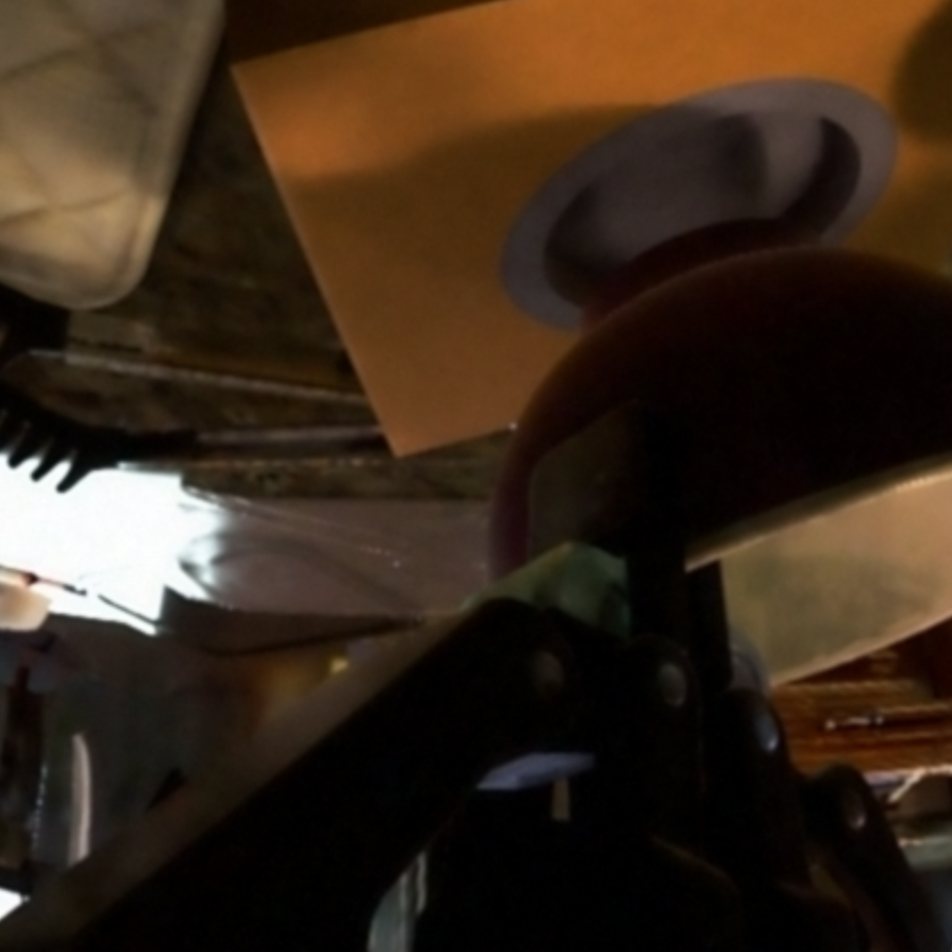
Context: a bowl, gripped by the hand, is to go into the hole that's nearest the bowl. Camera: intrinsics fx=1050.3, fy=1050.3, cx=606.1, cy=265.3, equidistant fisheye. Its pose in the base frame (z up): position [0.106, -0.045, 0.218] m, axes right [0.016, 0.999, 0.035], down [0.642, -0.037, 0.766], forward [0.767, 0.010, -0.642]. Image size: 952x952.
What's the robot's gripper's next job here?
Tilt the bowl's tail end 4° away from the viewer, pivoting on its leading end. Shift the bowl 6.1 mm to the right and 4.2 mm away from the viewer. Then slide it straight in.

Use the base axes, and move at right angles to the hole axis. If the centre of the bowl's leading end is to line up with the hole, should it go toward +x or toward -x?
+x

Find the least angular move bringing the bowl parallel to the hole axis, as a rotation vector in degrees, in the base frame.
[-2, 4, -1]

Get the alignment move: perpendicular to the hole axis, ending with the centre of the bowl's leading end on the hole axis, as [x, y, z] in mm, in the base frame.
[2.2, 6.7, -2.2]

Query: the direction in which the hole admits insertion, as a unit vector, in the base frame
[-0.16, -0.26, -0.95]
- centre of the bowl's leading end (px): x=706, y=302
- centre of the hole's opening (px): x=706, y=223
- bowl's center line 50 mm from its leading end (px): x=793, y=537
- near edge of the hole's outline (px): x=670, y=133
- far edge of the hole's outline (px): x=732, y=291
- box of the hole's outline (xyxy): [542, 109, 861, 314]
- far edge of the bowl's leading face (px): x=730, y=357
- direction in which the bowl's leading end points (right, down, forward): [-0.26, -0.79, 0.55]
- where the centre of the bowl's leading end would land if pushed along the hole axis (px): x=675, y=225
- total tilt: 5°
